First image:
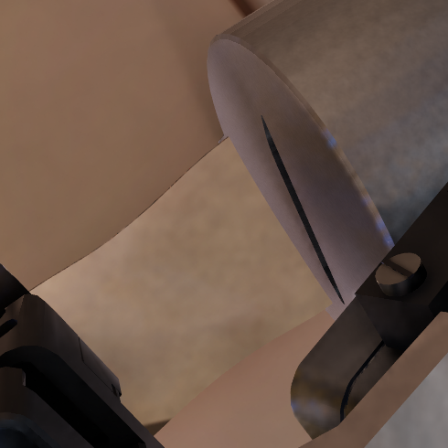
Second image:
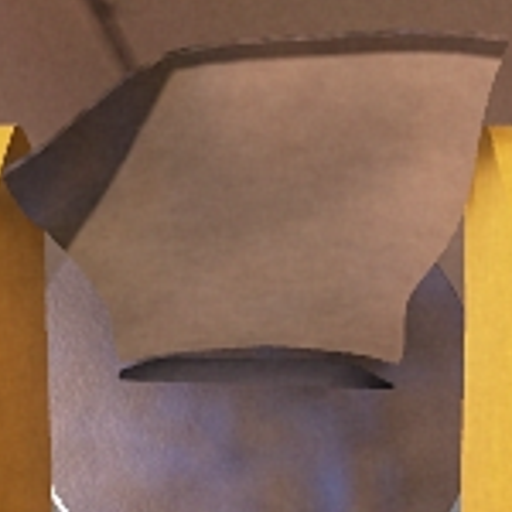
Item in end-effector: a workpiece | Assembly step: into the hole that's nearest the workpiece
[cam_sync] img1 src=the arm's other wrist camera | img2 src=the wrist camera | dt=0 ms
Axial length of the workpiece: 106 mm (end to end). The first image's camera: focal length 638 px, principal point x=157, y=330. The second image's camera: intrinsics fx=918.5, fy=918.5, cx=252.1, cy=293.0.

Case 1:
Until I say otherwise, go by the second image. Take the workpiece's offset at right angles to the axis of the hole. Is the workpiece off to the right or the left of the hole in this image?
The left
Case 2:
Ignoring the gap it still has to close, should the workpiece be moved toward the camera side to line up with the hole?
Yes
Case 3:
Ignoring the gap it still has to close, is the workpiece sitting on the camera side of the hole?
No
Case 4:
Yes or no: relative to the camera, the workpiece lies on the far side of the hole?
Yes
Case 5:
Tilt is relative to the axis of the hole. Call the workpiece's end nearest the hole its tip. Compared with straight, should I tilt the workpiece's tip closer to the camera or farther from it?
Closer to the camera.
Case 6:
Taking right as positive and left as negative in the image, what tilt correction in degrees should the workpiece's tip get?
-4.8°
